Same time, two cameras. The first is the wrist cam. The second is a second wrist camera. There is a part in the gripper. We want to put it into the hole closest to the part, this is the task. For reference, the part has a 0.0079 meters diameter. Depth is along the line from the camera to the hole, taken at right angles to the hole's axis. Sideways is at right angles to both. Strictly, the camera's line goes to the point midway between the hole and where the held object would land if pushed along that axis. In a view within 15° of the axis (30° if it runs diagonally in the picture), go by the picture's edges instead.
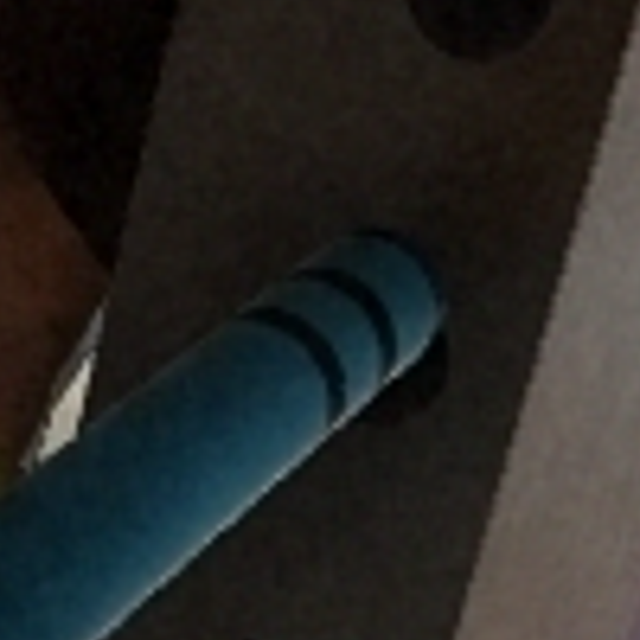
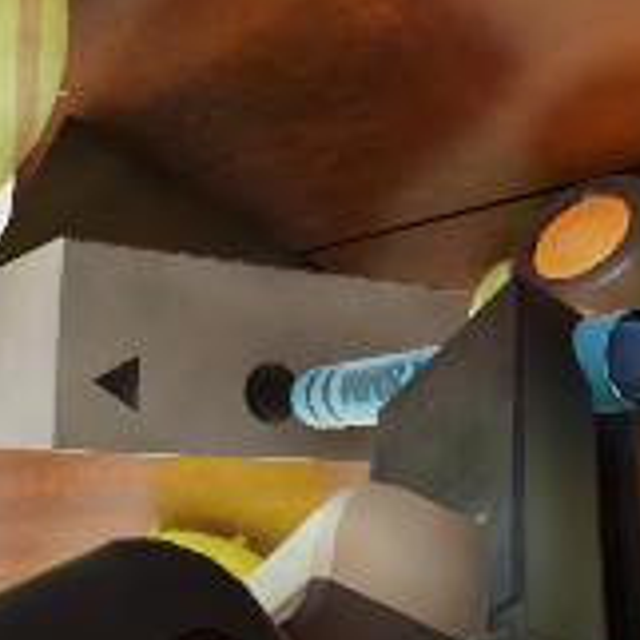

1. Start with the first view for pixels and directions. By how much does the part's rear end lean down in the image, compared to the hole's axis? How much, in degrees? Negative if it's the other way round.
8.3
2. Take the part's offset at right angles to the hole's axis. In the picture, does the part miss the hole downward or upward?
It misses upward in the picture.
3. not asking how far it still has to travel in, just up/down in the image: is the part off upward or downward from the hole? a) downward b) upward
b
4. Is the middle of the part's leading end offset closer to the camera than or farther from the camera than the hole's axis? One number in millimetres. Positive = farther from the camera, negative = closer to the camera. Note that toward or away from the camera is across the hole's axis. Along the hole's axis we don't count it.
-3.6
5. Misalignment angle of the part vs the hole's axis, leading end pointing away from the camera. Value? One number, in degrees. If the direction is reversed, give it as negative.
-7.2
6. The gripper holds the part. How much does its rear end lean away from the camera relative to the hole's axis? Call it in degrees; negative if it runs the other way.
7.2
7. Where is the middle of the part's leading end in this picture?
(384, 289)
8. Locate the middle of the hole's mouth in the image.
(378, 352)
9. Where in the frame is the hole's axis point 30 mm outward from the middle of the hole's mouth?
(139, 468)
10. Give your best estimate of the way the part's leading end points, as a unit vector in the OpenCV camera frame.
[0.52, -0.35, 0.78]
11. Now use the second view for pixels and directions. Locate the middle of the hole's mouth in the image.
(272, 393)
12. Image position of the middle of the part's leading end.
(314, 398)
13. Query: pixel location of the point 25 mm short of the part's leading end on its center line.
(389, 389)
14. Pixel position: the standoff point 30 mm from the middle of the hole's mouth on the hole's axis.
(400, 382)
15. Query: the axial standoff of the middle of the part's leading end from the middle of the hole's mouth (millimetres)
3.5
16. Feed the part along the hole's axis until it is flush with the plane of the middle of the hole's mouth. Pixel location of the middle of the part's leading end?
(301, 399)
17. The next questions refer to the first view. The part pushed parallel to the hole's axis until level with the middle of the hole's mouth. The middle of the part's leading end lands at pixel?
(407, 279)
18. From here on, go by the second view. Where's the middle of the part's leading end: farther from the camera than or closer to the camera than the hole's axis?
Farther
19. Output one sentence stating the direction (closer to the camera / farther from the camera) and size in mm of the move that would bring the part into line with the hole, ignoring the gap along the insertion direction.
Move it 4.6 mm closer to the camera.
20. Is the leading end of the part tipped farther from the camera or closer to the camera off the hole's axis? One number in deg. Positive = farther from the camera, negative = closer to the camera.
10.9
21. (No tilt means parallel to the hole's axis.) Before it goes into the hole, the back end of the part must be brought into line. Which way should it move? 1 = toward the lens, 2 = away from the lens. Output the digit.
2
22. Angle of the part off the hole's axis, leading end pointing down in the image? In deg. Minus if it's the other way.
0.9
